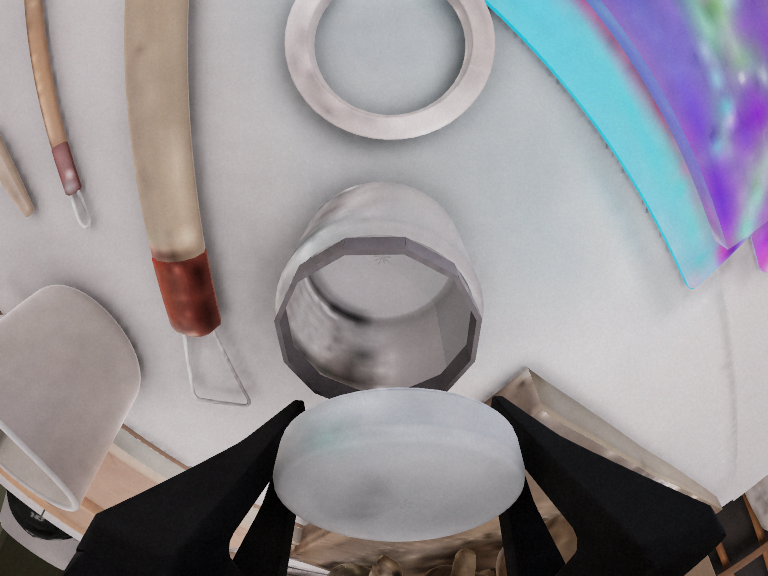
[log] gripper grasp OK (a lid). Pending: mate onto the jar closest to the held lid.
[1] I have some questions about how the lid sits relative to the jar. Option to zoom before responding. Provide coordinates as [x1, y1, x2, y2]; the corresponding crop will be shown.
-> [230, 140, 650, 560]
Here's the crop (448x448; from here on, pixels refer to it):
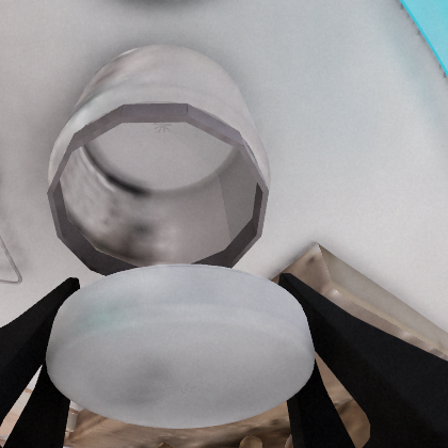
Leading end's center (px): [180, 348]
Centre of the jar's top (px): [157, 216]
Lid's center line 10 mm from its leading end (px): [180, 385]
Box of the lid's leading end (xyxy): [53, 263, 306, 397]
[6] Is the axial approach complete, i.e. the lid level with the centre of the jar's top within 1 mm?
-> No
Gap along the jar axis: 22.9 mm
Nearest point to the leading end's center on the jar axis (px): [154, 289]
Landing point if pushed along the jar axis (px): [179, 279]
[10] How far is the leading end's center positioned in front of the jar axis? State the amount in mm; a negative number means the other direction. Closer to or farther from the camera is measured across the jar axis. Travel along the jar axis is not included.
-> -22.6
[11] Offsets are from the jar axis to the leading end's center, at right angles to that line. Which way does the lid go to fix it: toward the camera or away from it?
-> Toward the camera, 22.6 mm.
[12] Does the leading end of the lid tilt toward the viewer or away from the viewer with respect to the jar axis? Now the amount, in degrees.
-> 0.6° toward
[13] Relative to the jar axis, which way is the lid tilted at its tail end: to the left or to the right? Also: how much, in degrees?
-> 0.3° left
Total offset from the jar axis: 23.3 mm
